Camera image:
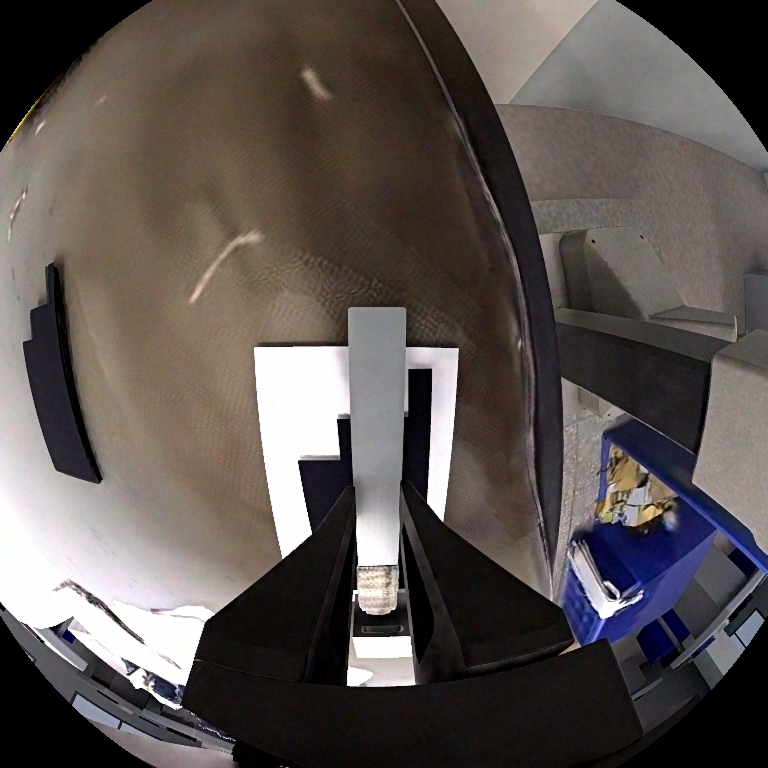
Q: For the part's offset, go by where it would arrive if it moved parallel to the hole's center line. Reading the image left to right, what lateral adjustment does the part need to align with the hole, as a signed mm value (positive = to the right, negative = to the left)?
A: +2 mm
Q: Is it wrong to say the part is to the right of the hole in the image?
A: Yes
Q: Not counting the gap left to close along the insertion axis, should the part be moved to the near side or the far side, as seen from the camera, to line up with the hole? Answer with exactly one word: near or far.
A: near
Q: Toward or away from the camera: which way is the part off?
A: Away from the camera
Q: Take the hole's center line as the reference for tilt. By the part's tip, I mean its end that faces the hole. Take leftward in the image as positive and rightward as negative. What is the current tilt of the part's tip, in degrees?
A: 1.7°
